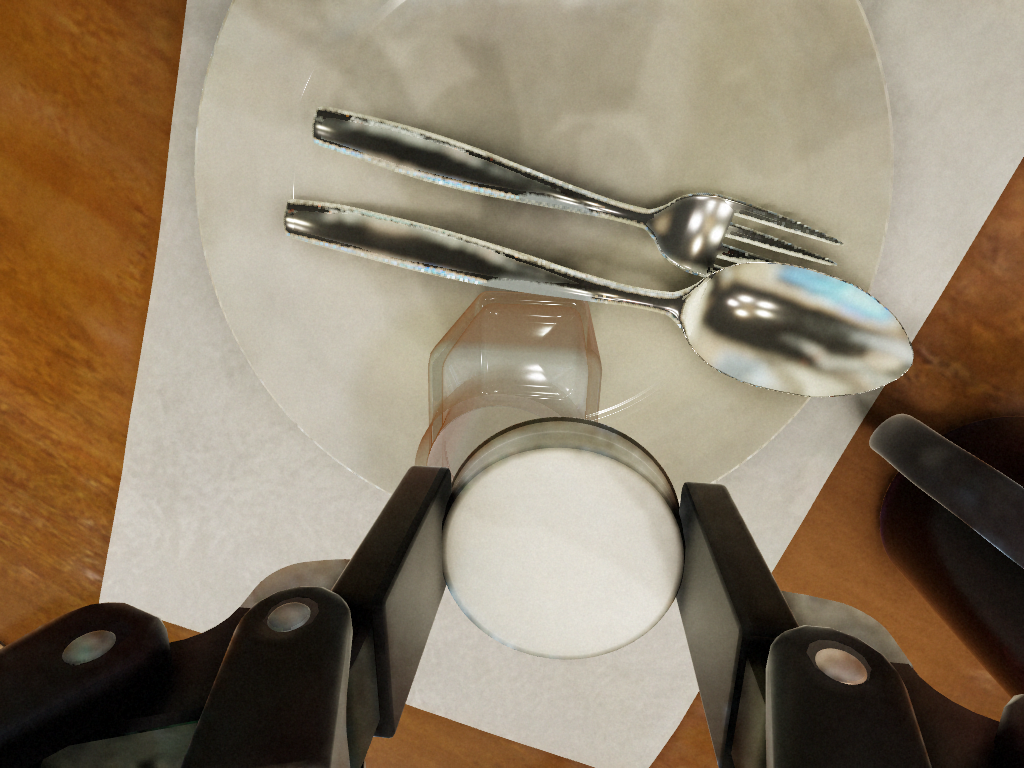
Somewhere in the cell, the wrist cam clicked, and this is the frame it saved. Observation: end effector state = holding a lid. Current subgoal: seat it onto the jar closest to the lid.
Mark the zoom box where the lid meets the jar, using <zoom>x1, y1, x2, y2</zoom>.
<zoom>280, 208, 840, 768</zoom>
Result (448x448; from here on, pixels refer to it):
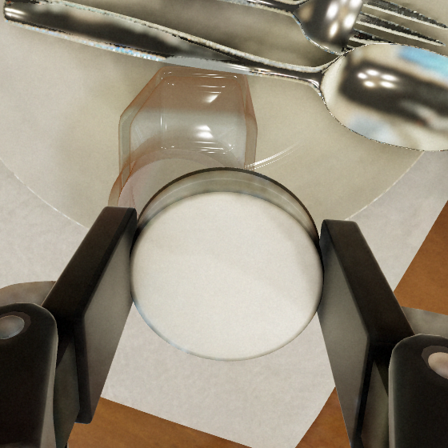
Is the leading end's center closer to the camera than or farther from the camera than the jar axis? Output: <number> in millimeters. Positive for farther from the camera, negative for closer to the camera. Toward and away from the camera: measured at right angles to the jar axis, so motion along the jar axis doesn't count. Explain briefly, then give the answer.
Leading end at [224, 253], jar at [177, 216]
Gap along the axis ≈ 12.9 mm
Pushed straight on, it lands at [225, 227]
Its miss has a component of 4.3 px farther from the camera
Scale that way ≈ 3.43 px/mm
Offset = 4.3 / 3.43 = 1.3 mm
So: 1.3
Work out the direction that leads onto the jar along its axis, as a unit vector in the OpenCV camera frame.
[0.09, -0.31, 0.95]
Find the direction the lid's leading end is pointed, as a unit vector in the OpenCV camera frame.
[0.09, -0.29, 0.95]
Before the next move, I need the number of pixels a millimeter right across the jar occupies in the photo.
3.8
